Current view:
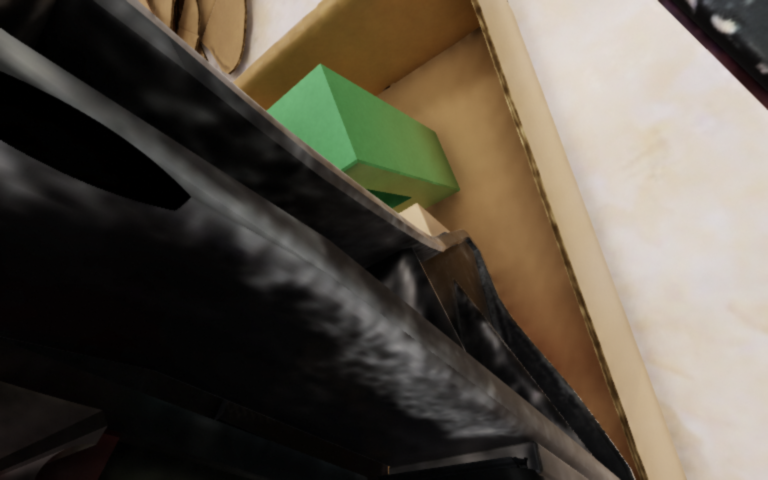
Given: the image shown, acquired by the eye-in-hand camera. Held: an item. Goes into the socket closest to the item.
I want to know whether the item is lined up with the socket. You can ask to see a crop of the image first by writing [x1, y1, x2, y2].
[150, 0, 480, 330]
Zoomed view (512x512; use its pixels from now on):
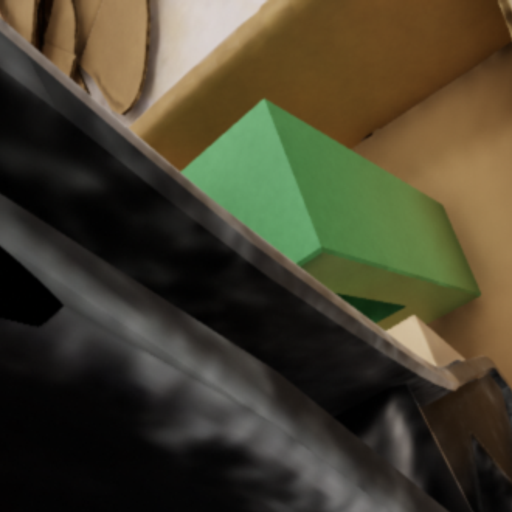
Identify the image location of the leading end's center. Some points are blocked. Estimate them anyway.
(388, 370)
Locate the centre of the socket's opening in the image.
(314, 333)
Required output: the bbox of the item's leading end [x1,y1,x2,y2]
[298, 312, 468, 415]
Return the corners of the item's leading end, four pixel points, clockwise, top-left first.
(298, 382), (414, 312), (468, 360), (368, 415)
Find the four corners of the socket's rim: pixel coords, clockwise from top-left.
(210, 363), (327, 291), (407, 306), (304, 362)
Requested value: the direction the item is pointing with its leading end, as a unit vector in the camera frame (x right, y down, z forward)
[-0.28, -0.83, 0.49]
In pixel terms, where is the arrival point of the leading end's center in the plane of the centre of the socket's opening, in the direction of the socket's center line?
(364, 309)
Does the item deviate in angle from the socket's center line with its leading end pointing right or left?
right
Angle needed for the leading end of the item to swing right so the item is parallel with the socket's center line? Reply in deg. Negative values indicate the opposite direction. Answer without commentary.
-2
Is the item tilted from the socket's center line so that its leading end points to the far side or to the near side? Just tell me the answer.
far side
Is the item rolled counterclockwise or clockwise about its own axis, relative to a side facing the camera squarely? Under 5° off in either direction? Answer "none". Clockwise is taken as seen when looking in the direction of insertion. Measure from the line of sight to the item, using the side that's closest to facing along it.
counterclockwise
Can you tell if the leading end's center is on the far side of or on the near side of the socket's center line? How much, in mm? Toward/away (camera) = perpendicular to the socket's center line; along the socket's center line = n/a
near side, 4.2 mm
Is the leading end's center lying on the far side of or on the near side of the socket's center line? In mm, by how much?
near side, 4.2 mm
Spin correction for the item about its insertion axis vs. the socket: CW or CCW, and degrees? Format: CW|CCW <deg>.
CCW 7
